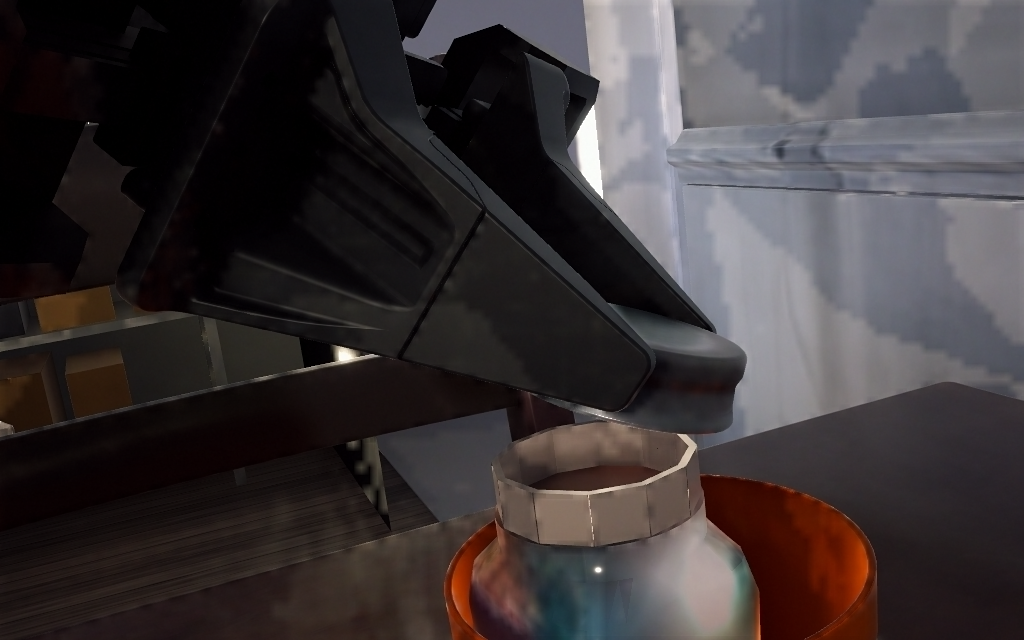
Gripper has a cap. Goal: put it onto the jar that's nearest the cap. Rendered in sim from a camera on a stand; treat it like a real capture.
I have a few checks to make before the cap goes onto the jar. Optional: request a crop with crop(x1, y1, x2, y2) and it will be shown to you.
crop(430, 170, 900, 640)
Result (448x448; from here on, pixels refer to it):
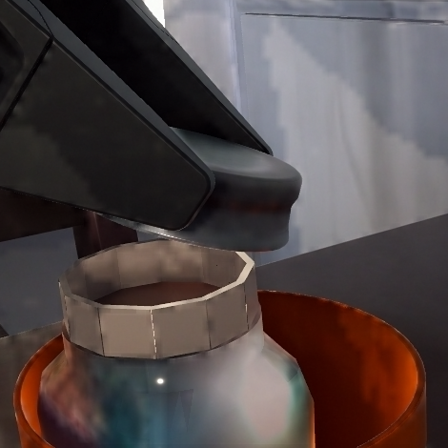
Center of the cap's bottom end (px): (177, 212)
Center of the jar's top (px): (154, 270)
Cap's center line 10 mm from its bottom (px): (189, 162)
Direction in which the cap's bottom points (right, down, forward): [-0.21, 0.96, 0.18]
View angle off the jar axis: 70°
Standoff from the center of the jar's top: 8.1 mm
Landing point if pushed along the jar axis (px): (182, 252)

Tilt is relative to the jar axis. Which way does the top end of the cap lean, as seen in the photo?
Right

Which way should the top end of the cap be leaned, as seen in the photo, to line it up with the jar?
Left

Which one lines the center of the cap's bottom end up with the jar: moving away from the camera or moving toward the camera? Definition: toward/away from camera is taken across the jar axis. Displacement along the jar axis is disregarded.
Toward

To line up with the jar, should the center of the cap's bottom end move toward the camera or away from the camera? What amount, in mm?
Toward, 7.9 mm

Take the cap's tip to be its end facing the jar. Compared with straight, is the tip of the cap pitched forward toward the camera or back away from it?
The tip is pitched forward toward the camera.
